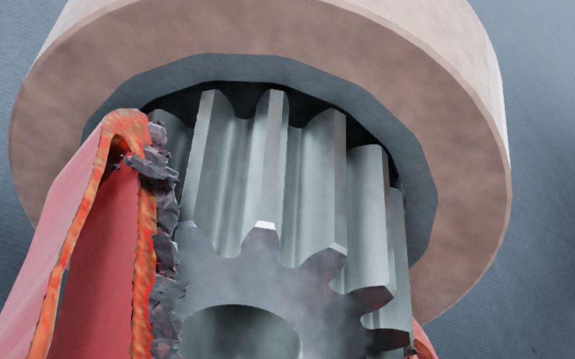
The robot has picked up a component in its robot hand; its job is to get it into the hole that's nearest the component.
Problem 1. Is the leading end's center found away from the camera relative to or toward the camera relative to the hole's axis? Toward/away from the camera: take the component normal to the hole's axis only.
toward
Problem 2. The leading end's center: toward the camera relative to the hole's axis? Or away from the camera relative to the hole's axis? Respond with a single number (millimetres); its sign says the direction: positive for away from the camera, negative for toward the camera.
-3
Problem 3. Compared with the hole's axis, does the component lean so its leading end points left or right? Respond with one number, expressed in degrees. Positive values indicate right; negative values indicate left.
-4
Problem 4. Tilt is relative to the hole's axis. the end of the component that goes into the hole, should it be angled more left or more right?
right
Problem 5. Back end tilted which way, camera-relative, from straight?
Toward the camera.
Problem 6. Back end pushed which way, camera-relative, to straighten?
Away from the camera.
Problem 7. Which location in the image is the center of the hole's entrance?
x=253, y=201
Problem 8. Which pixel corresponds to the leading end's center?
x=252, y=206
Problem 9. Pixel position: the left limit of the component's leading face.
x=103, y=182
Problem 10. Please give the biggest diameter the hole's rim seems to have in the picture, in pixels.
302 px
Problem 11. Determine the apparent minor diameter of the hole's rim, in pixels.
217 px
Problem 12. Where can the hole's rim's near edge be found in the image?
x=277, y=83
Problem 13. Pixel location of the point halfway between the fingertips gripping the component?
x=244, y=235
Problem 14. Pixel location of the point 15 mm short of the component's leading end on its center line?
x=244, y=284
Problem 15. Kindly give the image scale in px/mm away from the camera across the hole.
4.8
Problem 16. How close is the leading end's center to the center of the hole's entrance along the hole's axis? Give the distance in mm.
4 mm
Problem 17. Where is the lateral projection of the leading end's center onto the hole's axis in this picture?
x=249, y=222
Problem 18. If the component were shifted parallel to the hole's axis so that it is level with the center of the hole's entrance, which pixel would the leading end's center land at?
x=256, y=185
